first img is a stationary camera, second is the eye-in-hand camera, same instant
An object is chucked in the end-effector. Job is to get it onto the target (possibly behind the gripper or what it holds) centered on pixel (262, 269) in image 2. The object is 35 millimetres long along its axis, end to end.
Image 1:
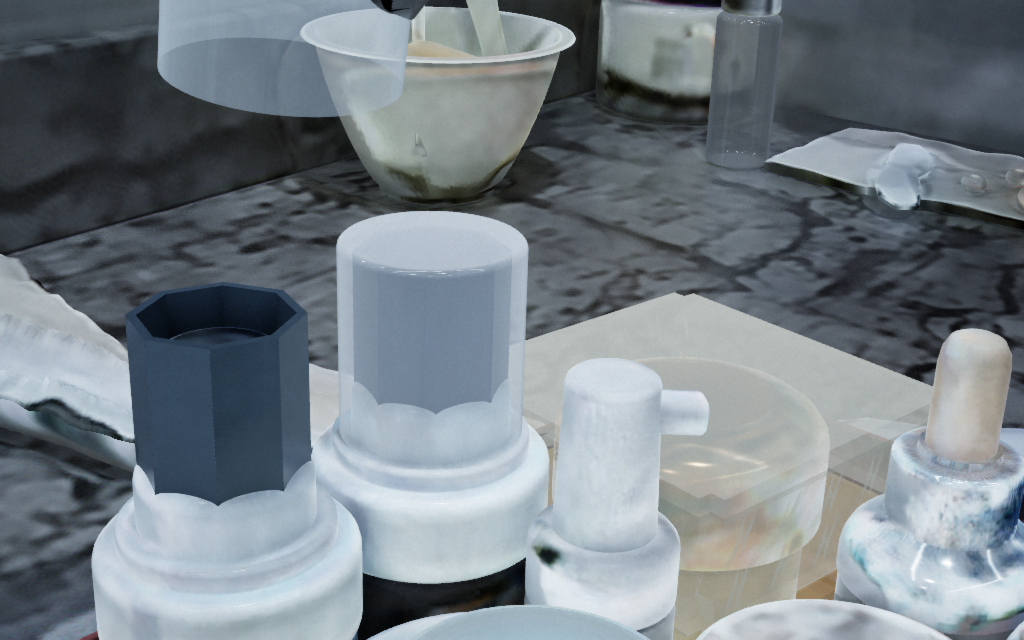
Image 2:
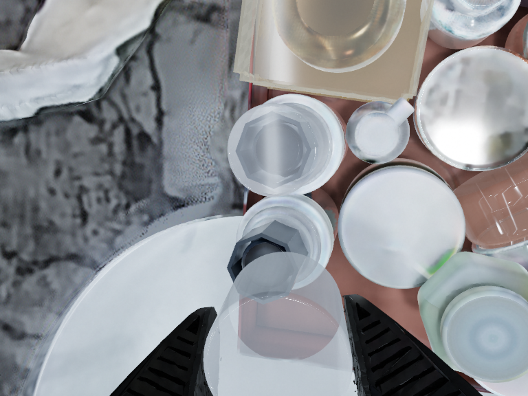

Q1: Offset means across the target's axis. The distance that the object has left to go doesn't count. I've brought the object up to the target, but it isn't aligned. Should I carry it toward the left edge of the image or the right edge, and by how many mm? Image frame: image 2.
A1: The left edge, 14.9 mm
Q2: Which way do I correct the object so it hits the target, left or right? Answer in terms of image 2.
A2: left
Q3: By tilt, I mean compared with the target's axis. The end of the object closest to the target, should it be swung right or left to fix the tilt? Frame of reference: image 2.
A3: It should be swung right.
